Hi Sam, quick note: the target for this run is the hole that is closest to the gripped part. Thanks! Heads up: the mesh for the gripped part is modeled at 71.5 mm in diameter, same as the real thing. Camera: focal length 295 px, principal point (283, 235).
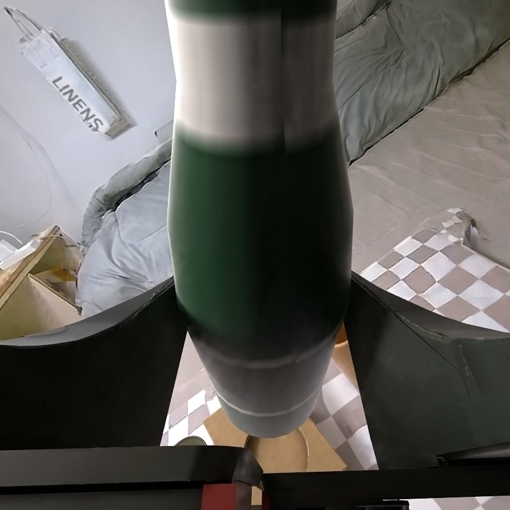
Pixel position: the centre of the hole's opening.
(276, 451)
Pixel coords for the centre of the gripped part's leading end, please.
(269, 377)
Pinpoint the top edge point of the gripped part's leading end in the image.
(270, 329)
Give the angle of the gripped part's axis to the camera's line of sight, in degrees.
19
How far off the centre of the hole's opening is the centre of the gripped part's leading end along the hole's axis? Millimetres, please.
Unclear when looking along the axis: probably 177 to 219 mm. A look from the side would help.
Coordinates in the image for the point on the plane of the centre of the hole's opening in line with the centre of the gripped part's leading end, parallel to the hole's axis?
(276, 446)
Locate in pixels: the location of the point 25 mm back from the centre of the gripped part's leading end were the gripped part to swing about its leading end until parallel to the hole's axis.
(267, 361)
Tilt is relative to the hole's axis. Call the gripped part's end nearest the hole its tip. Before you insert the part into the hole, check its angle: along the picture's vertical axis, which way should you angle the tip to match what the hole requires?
Down
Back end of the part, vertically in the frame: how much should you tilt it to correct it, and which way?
3°, up
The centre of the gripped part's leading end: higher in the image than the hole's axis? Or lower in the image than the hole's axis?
higher
